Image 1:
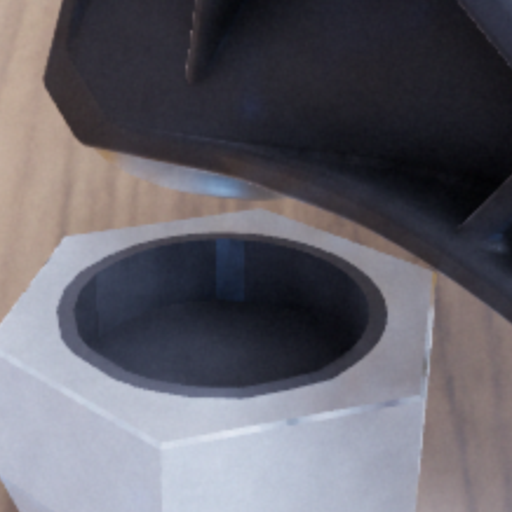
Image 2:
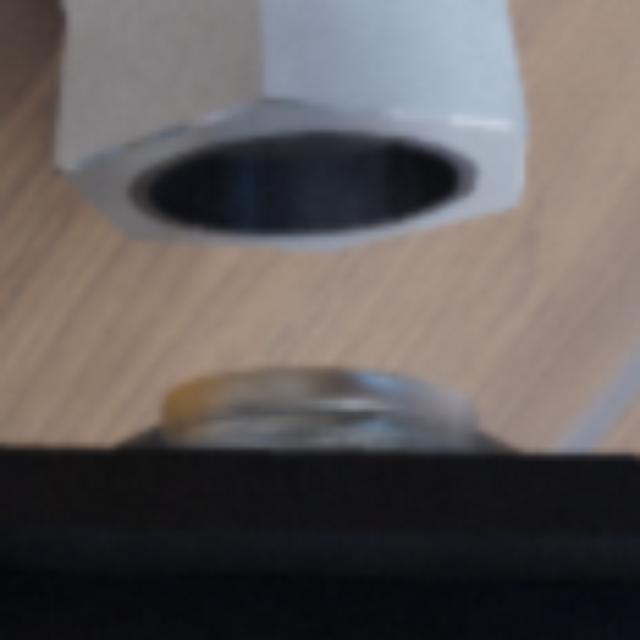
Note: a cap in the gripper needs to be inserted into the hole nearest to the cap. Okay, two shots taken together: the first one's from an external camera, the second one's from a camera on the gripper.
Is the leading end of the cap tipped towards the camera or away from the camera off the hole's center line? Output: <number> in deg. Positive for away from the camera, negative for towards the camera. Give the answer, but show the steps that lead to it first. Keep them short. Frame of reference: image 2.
If it were straight, the cap would be seen about 83° from end-on
It's seen about 78° from end-on
Its tail end leans 83 - 78 = 5° towards the camera, so its leading end points away from the camera
Answer: 5
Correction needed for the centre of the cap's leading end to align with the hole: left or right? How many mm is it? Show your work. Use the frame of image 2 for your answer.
Leading end at (321,405), hole at (305,191)
Gap along the axis ≈ 28.0 mm
Pushed straight in, it lands at (309,187)
Its miss has a component of 5.1 px right
Scale that way ≈ 6.94 px/mm
Offset = 5.1 / 6.94 = 0.7 mm
Answer: Left, 0.7 mm
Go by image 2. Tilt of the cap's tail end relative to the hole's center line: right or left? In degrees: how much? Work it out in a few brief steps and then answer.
Leading end at (321,405)
10 mm back along its center line: (320,495)
If it were straight, that would be at (326,496)
The difference has a component of 6.0 px left
At about 8.15 px/mm, that's 6.0 / 8.15 = 0.7 mm
Its tail end leans asin(0.7 / 10) = 4° that way, so its leading end points right
Answer: Left, 4 degrees
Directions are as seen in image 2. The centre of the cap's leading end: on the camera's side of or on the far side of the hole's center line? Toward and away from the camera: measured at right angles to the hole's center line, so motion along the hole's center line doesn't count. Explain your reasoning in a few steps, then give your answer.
Image 2: leading end at (321,405), hole at (305,191)
Image 1: leading end at (224,140), hole at (220,305)
Let g be the gap along the axis, d the offset away from image 2's camera, and s the offset to the right in image 2
s ≈ 0.7 mm
In image 2 it looks 26.3 mm out along the axis: 0.96 g + 0.28 d = 26.3
In image 1 it looks 0.7 mm across the axis (right is positive): -0.66 d - 0.75 s = 0.7
Solving: g = 27.9 mm, d = -1.9 mm
Answer: Camera's side
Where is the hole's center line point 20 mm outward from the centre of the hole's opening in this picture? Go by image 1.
(219,186)
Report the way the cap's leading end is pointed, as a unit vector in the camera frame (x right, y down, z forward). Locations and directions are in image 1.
[-0.08, 0.90, 0.44]
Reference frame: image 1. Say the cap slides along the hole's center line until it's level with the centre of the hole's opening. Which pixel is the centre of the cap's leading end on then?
(225,311)
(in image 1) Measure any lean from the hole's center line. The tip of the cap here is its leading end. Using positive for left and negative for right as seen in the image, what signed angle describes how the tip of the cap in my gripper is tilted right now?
6°
